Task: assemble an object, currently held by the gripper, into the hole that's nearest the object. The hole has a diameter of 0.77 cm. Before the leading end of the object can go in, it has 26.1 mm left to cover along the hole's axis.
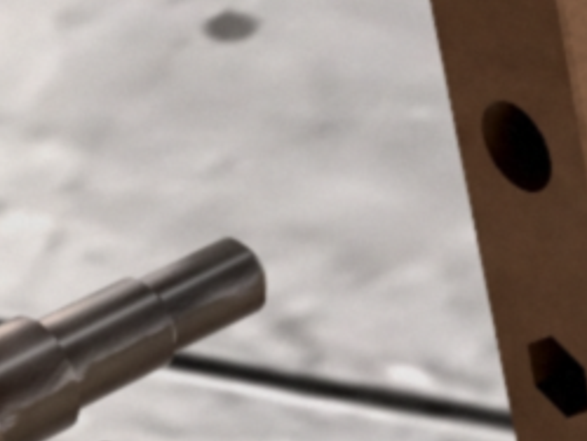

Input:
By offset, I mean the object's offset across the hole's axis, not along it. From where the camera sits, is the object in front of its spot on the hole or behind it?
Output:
in front

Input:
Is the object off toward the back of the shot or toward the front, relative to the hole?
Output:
Toward the front

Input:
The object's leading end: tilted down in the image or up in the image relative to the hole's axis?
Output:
down

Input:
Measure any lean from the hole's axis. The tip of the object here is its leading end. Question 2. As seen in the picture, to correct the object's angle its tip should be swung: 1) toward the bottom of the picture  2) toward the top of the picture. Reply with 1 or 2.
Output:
2

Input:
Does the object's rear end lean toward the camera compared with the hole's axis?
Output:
yes

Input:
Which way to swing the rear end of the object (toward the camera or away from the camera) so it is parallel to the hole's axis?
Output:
away
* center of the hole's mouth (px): (516, 146)
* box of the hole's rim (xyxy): [481, 100, 551, 192]
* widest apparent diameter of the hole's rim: 101 px
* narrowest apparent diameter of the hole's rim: 55 px
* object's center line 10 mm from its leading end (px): (134, 327)
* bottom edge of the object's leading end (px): (265, 308)
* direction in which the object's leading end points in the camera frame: [0.70, -0.33, 0.63]
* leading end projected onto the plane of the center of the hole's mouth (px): (515, 118)
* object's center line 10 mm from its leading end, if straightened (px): (133, 336)
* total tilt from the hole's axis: 4.6 deg
